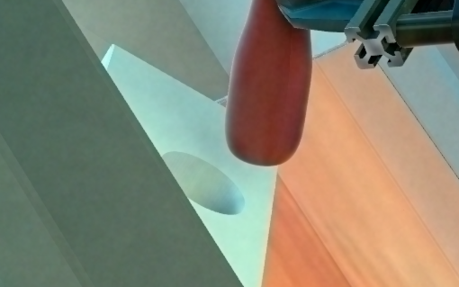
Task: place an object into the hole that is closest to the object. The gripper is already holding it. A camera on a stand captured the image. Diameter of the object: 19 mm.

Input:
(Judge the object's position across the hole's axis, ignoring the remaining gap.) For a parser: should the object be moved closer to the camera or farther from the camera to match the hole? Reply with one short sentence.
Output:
It should be moved closer to the camera.
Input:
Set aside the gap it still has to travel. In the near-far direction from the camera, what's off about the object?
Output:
It's too far from the camera.
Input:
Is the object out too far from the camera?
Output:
Yes
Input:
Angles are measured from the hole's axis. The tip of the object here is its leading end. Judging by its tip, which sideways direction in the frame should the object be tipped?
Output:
Left
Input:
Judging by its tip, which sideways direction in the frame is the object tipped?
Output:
Right
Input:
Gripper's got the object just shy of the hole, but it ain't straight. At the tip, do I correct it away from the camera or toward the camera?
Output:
Toward
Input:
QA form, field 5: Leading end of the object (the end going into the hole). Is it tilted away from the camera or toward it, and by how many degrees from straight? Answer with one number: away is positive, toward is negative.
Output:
9°
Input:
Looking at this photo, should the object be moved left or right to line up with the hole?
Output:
It should be moved left.
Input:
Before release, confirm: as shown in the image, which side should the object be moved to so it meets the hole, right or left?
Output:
Left
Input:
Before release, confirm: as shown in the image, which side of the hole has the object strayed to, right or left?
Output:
Right
